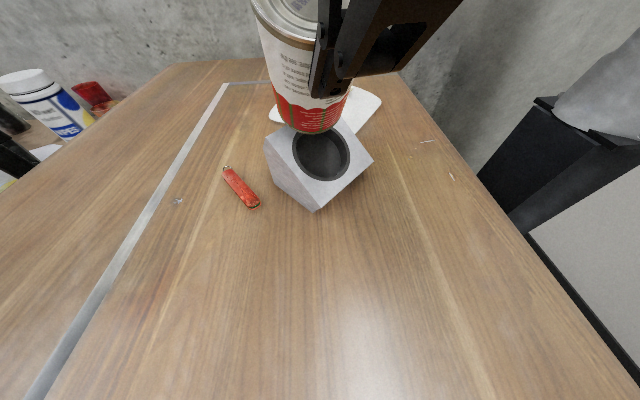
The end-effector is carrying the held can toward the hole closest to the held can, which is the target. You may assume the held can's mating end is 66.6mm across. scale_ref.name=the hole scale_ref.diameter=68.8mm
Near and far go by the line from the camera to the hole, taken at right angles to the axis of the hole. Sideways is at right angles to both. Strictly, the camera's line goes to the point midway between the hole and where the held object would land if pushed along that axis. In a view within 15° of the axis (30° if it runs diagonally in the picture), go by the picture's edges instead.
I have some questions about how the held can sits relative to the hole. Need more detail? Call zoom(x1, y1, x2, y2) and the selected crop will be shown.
zoom(170, 0, 460, 290)
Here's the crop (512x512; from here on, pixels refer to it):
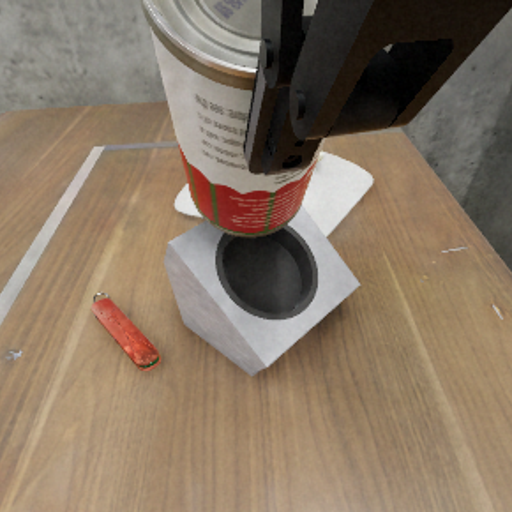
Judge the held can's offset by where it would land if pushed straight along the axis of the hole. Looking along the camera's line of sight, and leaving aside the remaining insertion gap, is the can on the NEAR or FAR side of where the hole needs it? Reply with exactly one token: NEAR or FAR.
FAR
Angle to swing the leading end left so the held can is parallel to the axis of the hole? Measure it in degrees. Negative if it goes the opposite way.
11
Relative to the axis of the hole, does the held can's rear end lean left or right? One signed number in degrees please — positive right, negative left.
-11
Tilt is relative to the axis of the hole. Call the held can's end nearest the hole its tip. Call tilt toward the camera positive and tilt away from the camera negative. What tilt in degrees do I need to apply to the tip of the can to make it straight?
+15°
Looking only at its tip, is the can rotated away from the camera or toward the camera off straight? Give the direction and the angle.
Away from the camera, 15°
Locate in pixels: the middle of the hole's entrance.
(269,267)
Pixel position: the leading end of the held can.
(247,181)
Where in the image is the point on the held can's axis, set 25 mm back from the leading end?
(249,152)
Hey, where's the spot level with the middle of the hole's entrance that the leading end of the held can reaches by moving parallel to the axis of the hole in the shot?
(226,222)
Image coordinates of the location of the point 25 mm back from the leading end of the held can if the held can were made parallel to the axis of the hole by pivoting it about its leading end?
(264,149)
